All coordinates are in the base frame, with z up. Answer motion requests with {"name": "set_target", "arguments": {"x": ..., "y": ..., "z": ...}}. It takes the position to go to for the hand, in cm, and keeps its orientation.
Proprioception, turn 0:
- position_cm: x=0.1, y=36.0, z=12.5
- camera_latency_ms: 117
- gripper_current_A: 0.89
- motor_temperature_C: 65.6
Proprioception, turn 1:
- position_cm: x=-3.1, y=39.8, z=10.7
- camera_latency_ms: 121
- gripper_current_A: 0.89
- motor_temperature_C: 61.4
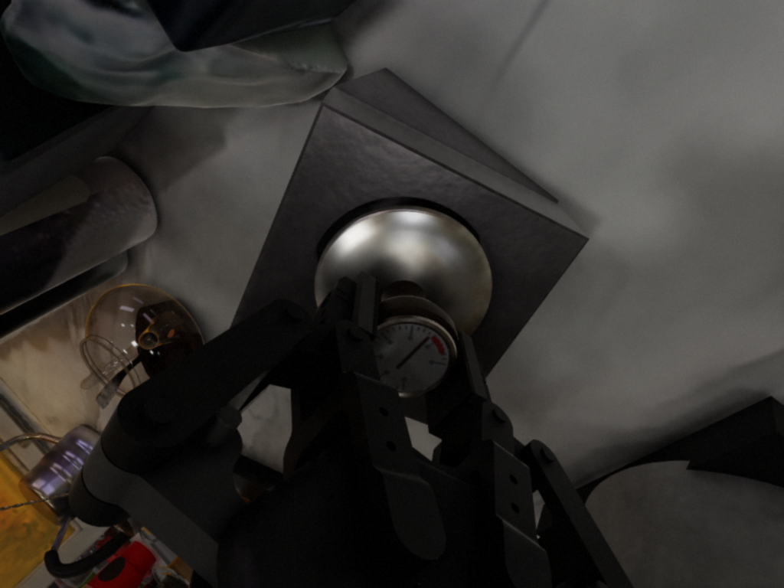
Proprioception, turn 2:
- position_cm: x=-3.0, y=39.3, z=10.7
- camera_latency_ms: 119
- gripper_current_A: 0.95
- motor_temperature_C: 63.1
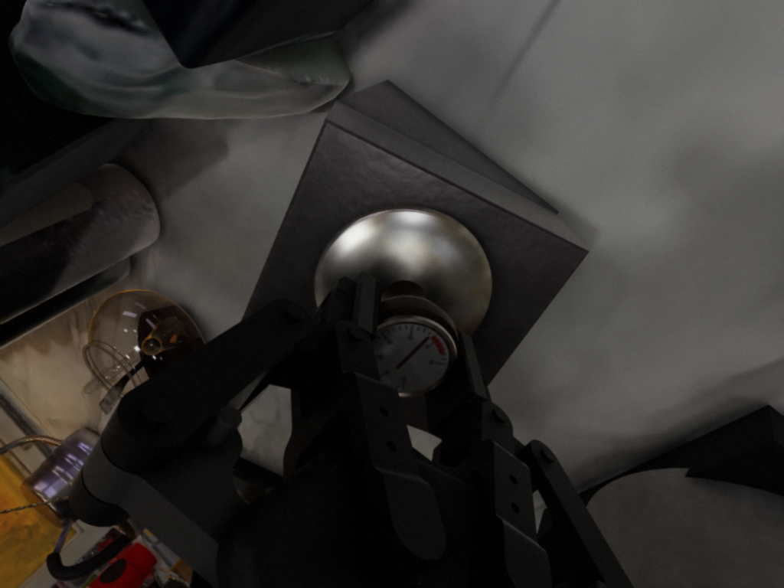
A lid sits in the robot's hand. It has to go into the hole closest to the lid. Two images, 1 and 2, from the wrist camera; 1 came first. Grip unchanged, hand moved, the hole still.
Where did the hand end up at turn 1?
x=-3.1, y=39.8, z=10.7
